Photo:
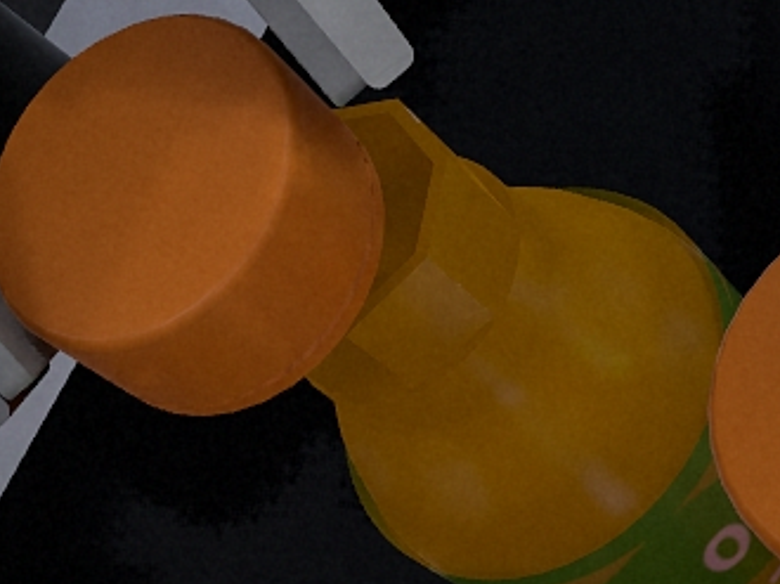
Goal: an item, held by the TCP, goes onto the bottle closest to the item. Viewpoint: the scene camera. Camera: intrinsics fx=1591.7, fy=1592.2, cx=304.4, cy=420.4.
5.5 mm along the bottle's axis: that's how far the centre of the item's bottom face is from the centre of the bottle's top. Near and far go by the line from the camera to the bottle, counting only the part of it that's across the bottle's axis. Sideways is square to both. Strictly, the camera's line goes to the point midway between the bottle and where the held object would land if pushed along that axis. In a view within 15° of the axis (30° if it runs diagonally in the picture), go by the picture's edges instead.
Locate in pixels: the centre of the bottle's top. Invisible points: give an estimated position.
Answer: [327, 220]

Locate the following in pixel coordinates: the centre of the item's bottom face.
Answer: [231, 254]

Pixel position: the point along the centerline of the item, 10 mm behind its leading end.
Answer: [175, 211]

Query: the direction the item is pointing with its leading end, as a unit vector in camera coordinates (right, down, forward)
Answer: [0.46, 0.30, 0.84]

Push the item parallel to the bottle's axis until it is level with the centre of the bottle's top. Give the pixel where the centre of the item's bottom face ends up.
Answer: [265, 279]

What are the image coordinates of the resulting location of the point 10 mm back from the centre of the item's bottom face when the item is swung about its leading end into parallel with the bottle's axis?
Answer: [163, 205]

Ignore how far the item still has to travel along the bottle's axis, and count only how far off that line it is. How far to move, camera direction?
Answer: 1.8 mm toward the camera.

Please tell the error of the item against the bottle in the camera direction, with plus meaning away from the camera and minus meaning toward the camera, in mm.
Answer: +1.8 mm

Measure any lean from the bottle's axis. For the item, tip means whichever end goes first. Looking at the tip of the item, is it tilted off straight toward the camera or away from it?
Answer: Away

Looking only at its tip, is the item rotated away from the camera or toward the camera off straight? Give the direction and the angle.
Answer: Away from the camera, 10°
